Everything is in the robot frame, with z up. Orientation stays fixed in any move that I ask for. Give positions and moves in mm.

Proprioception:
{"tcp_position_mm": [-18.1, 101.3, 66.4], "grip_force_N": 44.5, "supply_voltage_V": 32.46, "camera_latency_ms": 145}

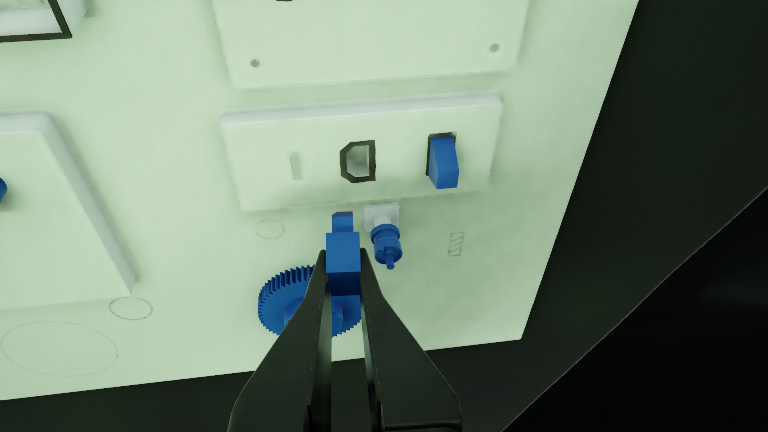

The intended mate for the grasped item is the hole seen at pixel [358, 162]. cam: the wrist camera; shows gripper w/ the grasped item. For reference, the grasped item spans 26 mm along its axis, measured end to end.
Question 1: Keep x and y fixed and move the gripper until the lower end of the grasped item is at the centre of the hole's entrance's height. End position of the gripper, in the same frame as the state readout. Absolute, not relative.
[-18.1, 101.3, 30.3]
